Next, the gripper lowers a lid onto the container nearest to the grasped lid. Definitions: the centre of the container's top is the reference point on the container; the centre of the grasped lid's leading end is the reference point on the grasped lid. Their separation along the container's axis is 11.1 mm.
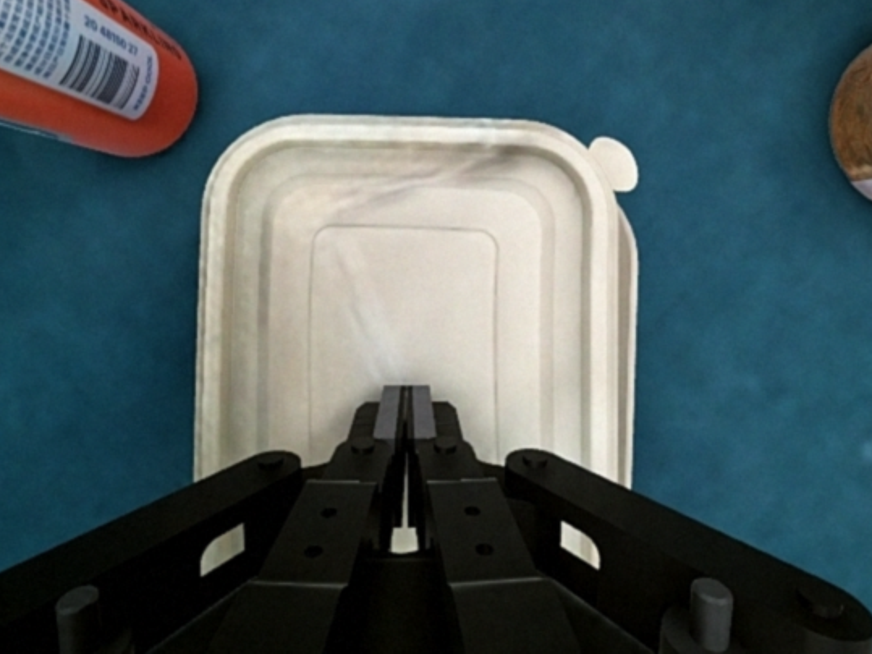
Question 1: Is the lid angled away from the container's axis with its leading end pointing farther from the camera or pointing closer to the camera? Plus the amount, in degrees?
3.1 degrees farther

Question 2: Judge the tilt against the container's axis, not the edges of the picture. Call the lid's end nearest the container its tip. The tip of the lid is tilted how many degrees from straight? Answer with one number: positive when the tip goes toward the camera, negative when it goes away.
-3.1°

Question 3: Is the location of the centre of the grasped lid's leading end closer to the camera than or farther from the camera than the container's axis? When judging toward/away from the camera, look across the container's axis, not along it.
Closer

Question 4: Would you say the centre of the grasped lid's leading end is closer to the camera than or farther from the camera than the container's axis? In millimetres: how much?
13.9 mm closer

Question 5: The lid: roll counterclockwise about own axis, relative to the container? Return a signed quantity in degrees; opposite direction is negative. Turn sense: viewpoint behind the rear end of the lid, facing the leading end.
-0.8

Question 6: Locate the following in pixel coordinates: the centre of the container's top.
(436, 440)

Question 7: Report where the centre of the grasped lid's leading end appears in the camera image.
(414, 410)

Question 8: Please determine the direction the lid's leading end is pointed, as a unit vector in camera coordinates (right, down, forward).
[-0.03, 0.02, 1.00]

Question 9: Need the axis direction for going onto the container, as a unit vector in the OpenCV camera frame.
[-0.01, -0.03, 1.00]

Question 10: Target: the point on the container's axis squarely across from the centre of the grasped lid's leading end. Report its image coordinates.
(437, 453)

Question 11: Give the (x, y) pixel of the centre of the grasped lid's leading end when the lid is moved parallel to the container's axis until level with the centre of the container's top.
(415, 400)
